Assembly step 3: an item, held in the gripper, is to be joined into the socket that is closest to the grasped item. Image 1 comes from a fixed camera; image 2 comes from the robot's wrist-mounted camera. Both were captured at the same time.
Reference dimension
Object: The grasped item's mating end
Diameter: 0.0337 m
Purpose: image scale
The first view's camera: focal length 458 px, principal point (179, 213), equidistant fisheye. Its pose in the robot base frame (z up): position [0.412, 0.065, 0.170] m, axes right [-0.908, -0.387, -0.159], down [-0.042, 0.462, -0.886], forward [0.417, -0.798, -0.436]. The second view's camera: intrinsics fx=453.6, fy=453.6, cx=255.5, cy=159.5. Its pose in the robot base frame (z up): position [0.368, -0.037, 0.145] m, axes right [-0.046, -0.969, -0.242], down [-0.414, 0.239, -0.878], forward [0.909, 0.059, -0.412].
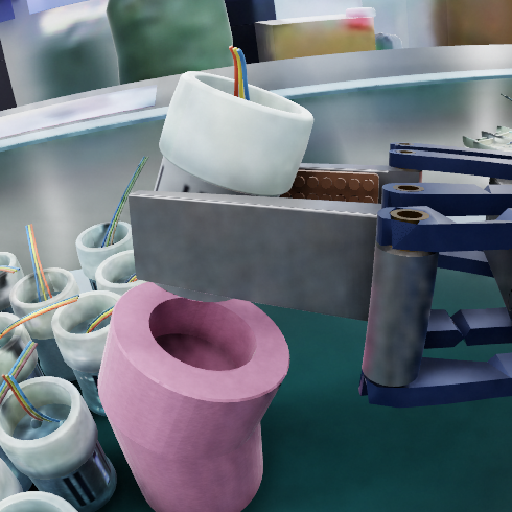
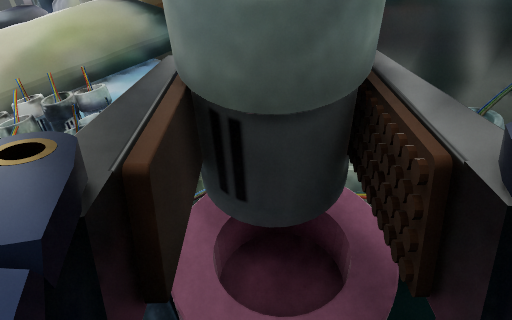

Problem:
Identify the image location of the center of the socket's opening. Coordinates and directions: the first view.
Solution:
(203, 331)
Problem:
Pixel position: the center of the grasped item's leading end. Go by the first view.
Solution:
(190, 266)
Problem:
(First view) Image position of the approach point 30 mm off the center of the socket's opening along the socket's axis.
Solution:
(233, 248)
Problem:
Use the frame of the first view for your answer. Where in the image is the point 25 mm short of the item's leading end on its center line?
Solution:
(216, 189)
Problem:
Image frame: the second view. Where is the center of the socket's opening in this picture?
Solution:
(281, 251)
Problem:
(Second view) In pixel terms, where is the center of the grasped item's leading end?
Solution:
(273, 169)
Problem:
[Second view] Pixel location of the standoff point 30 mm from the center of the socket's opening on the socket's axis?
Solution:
(283, 169)
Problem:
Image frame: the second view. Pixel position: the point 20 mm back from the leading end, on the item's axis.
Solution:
(273, 103)
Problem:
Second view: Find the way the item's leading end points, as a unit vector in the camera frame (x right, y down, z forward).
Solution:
[0.03, 0.68, 0.73]
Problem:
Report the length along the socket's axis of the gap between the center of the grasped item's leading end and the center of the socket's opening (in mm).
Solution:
20
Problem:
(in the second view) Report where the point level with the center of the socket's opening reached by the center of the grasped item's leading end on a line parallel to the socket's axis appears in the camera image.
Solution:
(273, 219)
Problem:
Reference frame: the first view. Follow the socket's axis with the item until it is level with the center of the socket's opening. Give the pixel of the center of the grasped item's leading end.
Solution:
(174, 318)
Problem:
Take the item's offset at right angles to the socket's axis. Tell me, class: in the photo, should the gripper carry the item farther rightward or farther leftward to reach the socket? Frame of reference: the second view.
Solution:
It should carry it farther rightward.
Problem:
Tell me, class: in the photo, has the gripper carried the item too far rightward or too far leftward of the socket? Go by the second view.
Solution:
It has carried it too far leftward.
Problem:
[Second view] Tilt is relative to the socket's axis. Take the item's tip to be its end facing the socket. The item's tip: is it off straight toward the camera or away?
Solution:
Away, by 1.8°.
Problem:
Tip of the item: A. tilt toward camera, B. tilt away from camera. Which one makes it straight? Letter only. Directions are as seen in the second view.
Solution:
A
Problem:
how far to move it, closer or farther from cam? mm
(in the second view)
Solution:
closer, 10 mm
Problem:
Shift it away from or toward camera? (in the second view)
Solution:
Toward
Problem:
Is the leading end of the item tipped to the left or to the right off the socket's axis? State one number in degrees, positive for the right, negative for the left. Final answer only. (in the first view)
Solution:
-1.6
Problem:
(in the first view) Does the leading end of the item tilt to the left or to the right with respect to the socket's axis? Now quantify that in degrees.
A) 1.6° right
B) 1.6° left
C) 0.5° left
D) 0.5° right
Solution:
B
